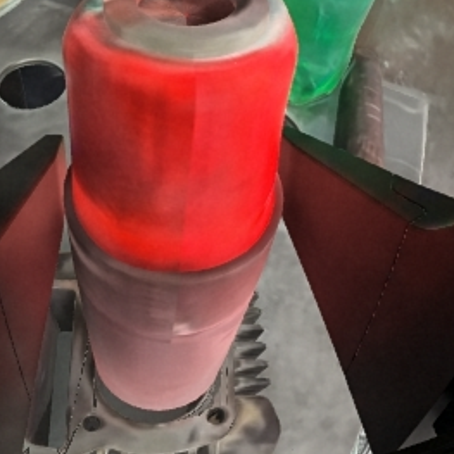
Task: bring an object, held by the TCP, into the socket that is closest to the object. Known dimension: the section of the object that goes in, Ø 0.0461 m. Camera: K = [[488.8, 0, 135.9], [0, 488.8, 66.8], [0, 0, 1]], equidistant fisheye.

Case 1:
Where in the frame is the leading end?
(158, 351)
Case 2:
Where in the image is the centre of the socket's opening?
(153, 370)
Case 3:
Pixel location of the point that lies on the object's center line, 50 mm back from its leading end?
(164, 289)
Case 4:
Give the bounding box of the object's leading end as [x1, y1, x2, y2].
[94, 298, 221, 410]
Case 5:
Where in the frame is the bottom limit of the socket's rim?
(154, 423)
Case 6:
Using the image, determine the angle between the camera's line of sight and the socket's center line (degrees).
13°
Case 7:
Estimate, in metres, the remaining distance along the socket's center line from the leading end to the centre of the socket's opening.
Can't tell exactly from nearly end-on: probably 0.022 to 0.045 m. A side view would help.
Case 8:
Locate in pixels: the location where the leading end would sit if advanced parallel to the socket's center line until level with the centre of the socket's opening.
(153, 369)
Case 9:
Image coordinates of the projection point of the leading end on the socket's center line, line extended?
(158, 352)
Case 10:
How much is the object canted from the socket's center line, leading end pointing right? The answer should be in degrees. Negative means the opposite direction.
1
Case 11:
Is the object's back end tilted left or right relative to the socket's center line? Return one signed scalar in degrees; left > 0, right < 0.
1
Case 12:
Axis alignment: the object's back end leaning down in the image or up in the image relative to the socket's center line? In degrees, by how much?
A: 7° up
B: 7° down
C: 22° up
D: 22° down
A
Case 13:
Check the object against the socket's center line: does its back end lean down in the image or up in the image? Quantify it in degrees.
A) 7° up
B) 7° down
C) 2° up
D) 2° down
A
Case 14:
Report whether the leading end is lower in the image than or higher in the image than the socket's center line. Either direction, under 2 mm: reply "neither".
neither
